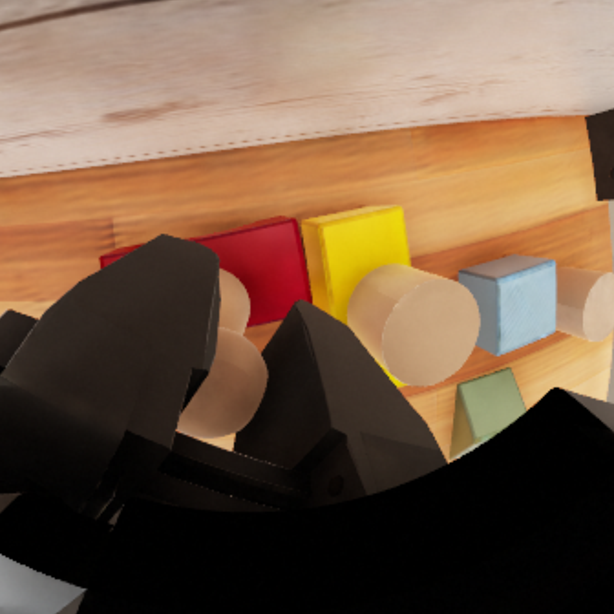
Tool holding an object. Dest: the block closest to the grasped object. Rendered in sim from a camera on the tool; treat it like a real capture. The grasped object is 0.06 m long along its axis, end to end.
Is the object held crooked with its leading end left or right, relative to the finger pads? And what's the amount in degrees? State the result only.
right, 1.4 deg

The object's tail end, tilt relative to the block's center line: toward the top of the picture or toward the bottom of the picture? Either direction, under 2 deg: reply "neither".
neither

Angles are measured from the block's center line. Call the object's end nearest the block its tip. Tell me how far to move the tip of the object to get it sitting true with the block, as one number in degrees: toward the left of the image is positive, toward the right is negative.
-1.7°

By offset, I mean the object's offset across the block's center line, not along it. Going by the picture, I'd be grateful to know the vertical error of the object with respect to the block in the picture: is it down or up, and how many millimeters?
Down, 4.8 mm

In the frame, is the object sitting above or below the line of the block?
Below
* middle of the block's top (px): [206, 288]
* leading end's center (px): [206, 308]
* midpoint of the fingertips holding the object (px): [230, 320]
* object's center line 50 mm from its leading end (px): [208, 381]

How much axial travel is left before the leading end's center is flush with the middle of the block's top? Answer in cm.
Can't tell exactly when looking along the axis: probably 0.30 to 1.70 cm. A side view would settle it.
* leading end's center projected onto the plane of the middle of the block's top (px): [207, 303]
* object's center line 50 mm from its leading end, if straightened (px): [200, 374]
